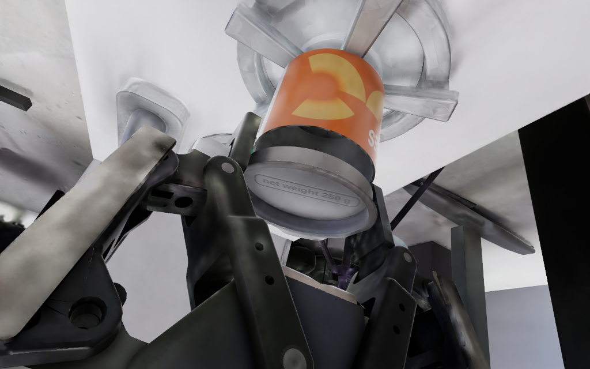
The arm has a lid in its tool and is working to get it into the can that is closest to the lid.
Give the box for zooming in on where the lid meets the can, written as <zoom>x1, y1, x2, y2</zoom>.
<zoom>210, 10, 460, 260</zoom>
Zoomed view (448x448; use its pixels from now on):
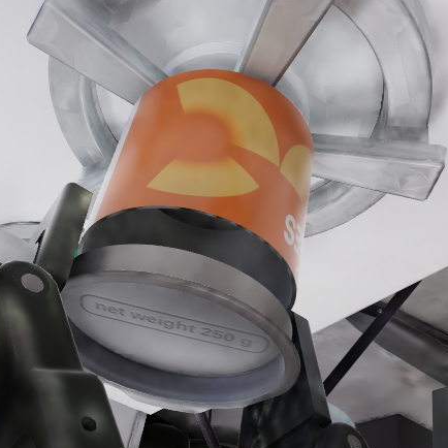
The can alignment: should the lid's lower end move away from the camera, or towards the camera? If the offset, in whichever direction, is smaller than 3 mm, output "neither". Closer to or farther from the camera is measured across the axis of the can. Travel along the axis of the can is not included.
Away
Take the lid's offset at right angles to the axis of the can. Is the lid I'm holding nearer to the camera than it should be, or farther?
It's nearer than it should be.
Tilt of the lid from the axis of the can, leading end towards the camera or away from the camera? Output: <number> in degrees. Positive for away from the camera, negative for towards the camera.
-1
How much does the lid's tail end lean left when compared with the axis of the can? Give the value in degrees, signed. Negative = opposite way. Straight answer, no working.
0
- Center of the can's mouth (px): (183, 282)
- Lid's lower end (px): (170, 319)
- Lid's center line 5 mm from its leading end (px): (166, 336)
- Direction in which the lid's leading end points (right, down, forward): [0.23, -0.84, 0.49]
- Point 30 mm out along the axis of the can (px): (160, 372)
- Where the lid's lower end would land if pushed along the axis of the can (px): (187, 255)
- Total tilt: 1°
